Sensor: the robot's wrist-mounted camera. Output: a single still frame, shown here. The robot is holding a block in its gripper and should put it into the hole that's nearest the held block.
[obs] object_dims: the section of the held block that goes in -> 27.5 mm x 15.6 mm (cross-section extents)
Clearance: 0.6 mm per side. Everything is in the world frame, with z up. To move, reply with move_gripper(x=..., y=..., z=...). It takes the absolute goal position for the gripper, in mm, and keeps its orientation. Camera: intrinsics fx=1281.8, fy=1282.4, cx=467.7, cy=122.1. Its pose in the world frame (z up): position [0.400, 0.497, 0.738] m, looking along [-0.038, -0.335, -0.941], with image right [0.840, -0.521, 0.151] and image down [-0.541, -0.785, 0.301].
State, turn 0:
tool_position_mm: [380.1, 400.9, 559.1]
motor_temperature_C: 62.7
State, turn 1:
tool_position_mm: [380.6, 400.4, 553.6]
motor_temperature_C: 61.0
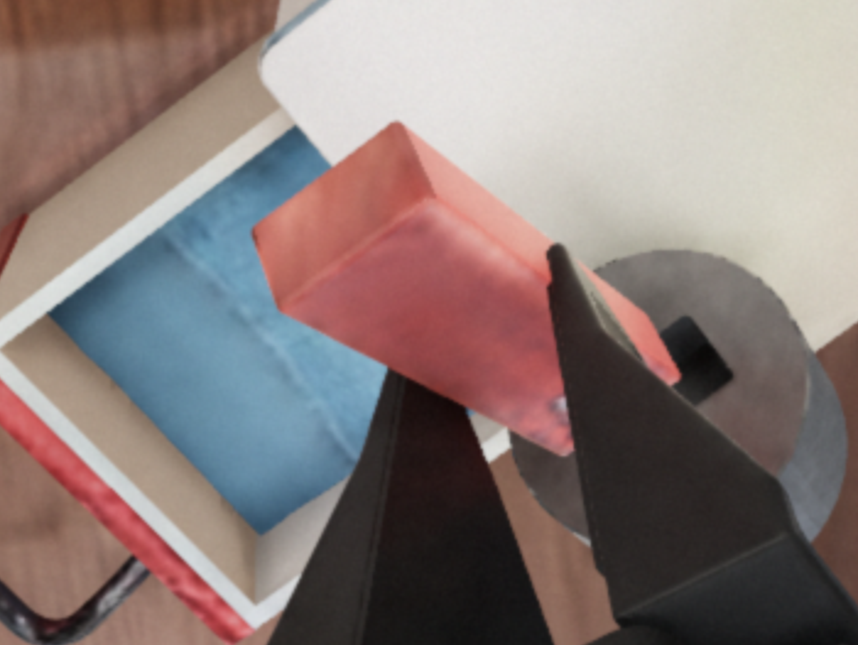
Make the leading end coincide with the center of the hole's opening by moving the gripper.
move_gripper(x=387.2, y=394.2, z=552.7)

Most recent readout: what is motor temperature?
61.0 C

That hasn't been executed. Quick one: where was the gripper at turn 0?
[380.1, 400.9, 559.1]
